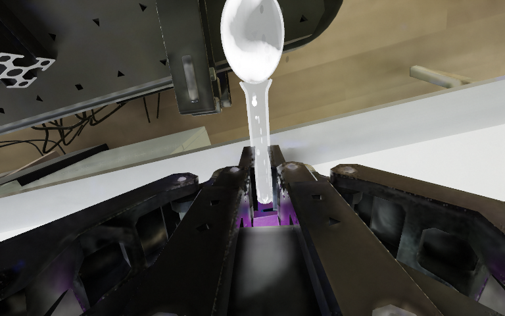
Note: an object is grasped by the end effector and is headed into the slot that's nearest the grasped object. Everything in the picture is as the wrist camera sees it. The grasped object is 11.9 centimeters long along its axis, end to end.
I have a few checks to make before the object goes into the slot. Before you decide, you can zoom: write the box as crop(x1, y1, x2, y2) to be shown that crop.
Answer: crop(200, 140, 300, 240)
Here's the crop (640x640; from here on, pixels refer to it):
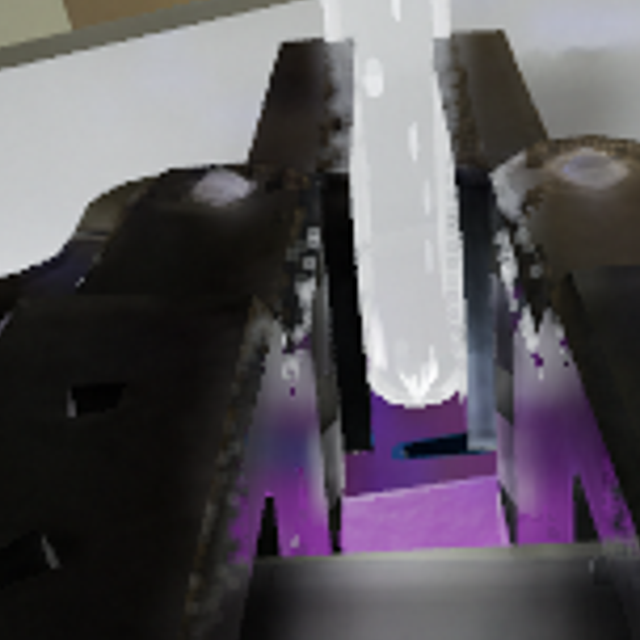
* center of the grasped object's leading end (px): [419, 400]
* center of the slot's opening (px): [457, 445]
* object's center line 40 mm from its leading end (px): [396, 102]
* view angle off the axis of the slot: 55°
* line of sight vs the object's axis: 43°
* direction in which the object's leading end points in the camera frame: [0.09, 0.82, 0.56]
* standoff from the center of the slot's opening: 5.3 mm
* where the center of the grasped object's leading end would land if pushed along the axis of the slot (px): [427, 440]
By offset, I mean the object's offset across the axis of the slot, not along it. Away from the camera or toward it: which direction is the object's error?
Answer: Away from the camera.
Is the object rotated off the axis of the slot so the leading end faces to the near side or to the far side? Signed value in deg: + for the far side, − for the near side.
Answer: 15
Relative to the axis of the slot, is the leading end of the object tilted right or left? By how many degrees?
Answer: left, 5°
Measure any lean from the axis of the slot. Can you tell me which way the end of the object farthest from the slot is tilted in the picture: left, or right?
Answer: Right
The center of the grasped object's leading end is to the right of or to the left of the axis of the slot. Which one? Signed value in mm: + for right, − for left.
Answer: -3.2
